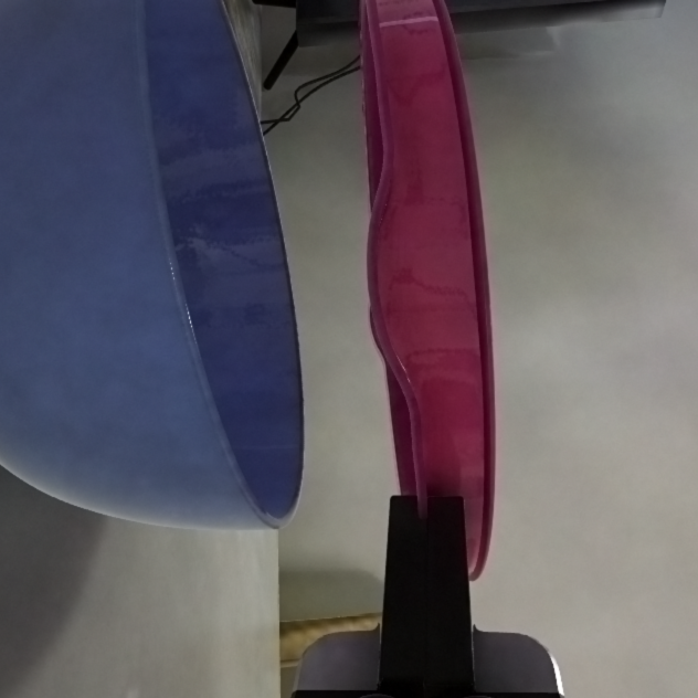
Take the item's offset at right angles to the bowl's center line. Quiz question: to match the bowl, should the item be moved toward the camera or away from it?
Toward it
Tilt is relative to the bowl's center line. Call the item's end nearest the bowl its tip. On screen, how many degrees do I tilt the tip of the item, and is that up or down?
2°, down
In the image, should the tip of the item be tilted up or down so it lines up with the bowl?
down
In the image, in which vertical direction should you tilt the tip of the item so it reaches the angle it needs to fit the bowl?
Down
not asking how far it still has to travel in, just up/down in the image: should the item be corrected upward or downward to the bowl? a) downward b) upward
b
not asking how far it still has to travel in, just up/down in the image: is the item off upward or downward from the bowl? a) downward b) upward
a
